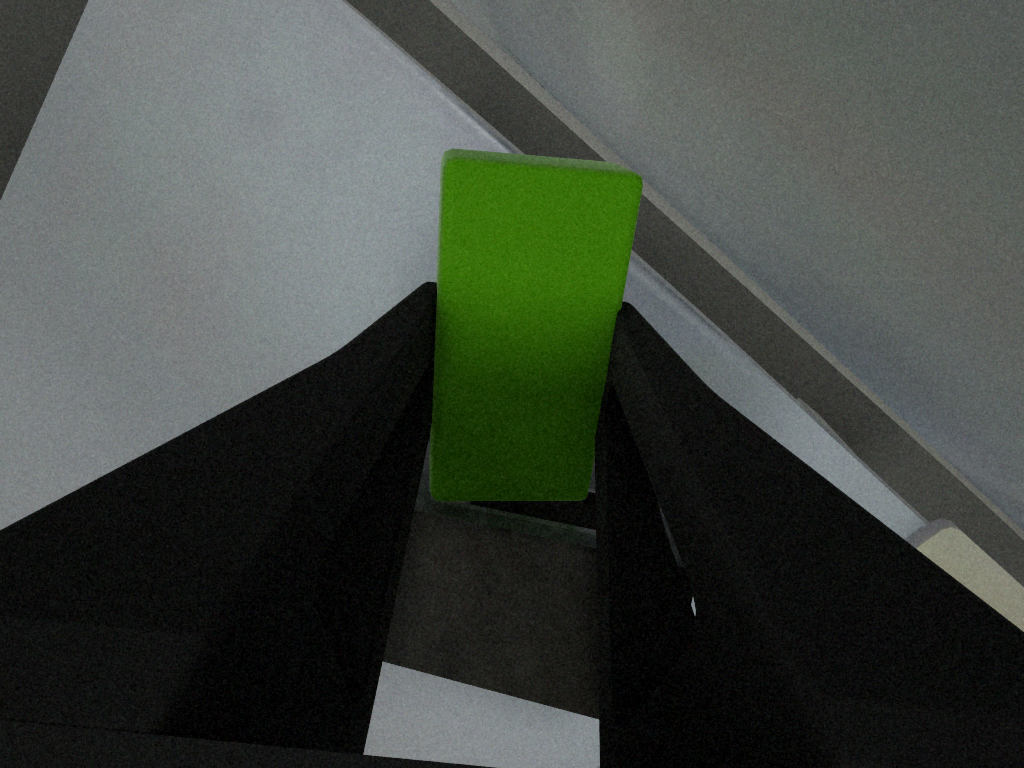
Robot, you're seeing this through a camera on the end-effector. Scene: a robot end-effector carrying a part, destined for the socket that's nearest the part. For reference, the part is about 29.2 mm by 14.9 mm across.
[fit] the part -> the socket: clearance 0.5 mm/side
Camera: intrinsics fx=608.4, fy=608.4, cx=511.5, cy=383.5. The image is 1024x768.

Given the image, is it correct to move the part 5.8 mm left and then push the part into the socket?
No. That move goes the wrong way. Tilt the part's back end 11° to the far side, pivoting on its leading end. Twist it 22° clockwise, as seen from its back end. Shift the part 5.8 mm right. Then slide it straight in.
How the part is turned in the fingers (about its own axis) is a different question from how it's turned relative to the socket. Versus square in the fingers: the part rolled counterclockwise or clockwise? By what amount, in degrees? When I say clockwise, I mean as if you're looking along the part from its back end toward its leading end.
Counterclockwise, 9°
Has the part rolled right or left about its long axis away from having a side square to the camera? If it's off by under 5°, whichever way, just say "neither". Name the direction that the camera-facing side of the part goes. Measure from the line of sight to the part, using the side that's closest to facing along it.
Right
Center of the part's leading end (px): (506, 481)
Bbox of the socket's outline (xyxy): [446, 469, 616, 532]
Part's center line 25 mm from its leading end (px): (518, 361)
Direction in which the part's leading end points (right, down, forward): [-0.09, 0.90, 0.43]
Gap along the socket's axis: 2.8 mm
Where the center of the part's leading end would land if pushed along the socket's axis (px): (504, 494)
